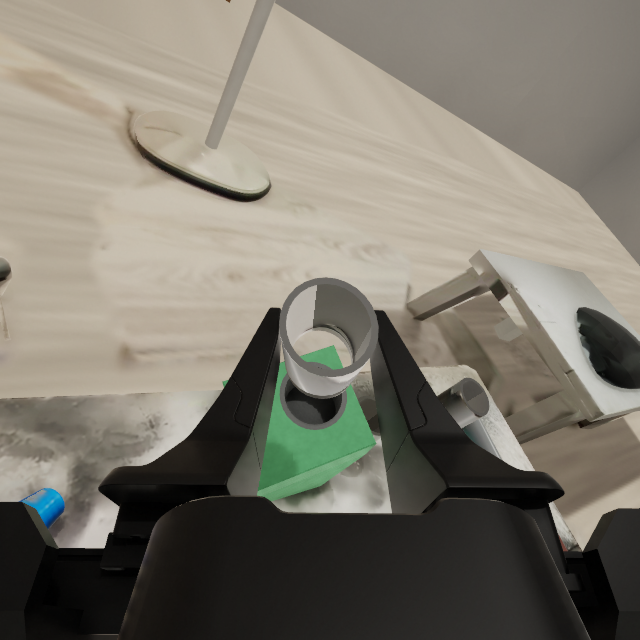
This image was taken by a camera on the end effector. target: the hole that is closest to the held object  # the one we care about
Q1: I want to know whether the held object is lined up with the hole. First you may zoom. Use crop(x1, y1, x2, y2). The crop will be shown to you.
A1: crop(160, 210, 440, 490)
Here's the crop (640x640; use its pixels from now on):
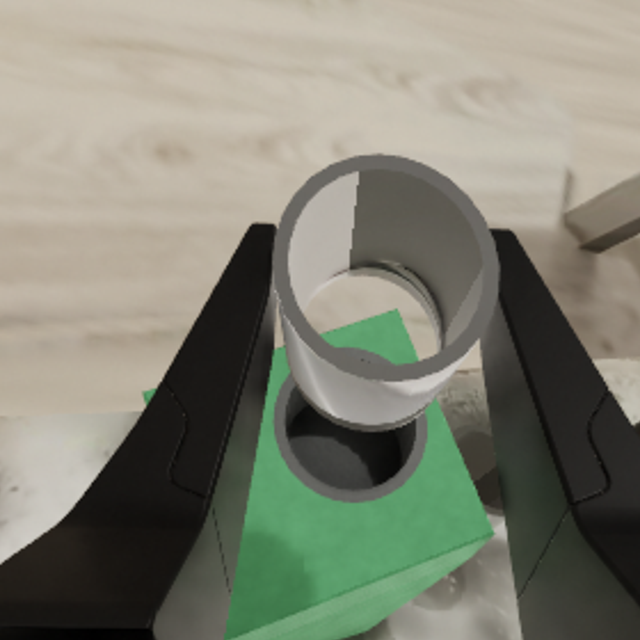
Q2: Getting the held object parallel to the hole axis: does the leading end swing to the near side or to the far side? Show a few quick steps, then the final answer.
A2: If it were straight, the held object would be seen about 22° from end-on
It's seen about 12° from end-on
Its rear end leans 22 - 12 = 10° to the near side, so its leading end points to the far side
Final answer: near side
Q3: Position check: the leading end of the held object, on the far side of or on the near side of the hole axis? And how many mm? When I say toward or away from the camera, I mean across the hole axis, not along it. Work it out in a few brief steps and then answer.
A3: Leading end at (366, 346), hole at (350, 422)
Gap along the axis ≈ 86.4 mm
Pushed straight in, it lands at (339, 458)
Its miss has a component of 38.3 px to the near side
Scale that way ≈ 3.45 px/mm
Offset = 38.3 / 3.45 = 11.1 mm
Final answer: 11.1 mm to the near side
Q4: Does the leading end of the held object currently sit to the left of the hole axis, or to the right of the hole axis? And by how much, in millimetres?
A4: 0.6 mm left
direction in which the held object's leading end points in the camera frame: [-0.05, 0.30, 0.95]
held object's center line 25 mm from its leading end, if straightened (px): (379, 295)
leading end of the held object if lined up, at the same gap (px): (381, 298)
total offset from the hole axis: 11.1 mm
